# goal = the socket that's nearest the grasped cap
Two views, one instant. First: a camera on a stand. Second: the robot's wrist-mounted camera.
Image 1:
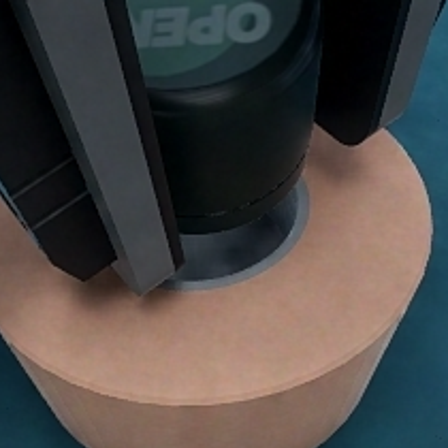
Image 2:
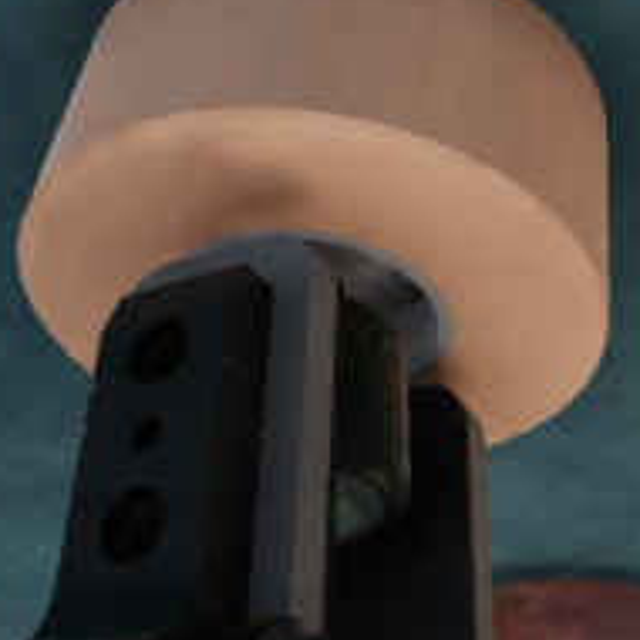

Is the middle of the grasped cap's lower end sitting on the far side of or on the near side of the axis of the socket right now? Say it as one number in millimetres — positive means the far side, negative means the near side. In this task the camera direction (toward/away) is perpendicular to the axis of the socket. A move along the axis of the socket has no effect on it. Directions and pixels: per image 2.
-2

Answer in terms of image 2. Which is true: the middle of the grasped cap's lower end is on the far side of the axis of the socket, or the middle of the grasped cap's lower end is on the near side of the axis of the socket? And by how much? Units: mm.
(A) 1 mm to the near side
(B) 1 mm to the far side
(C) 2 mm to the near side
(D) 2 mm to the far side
C

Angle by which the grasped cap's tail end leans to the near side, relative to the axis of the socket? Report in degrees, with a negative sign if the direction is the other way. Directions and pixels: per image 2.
-3

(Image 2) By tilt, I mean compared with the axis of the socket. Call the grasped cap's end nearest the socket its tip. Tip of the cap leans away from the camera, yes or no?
No

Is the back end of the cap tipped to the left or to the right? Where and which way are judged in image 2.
right

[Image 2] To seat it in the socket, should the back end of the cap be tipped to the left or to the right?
left

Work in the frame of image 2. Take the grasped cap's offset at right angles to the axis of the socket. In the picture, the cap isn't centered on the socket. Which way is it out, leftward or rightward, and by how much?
Leftward, 3 mm

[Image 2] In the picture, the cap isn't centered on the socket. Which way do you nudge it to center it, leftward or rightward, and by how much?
Rightward, 3 mm

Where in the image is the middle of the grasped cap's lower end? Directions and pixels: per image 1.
[203, 151]

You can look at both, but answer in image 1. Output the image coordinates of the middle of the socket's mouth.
[194, 202]

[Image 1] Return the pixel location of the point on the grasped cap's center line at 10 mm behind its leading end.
[196, 84]

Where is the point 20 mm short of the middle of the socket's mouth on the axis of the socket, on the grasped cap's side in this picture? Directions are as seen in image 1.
[185, 57]

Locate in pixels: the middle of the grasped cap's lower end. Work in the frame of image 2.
[275, 350]

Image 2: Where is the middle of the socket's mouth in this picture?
[309, 321]

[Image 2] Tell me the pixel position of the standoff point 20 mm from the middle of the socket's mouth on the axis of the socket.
[280, 472]

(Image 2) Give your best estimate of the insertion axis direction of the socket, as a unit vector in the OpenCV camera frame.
[0.11, -0.75, 0.65]

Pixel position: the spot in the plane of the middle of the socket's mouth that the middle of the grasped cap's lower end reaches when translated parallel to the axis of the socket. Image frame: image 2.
[284, 308]

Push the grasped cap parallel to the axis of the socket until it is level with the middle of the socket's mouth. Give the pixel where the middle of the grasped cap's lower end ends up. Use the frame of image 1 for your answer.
[205, 187]

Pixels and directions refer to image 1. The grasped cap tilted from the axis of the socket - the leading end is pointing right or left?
Right
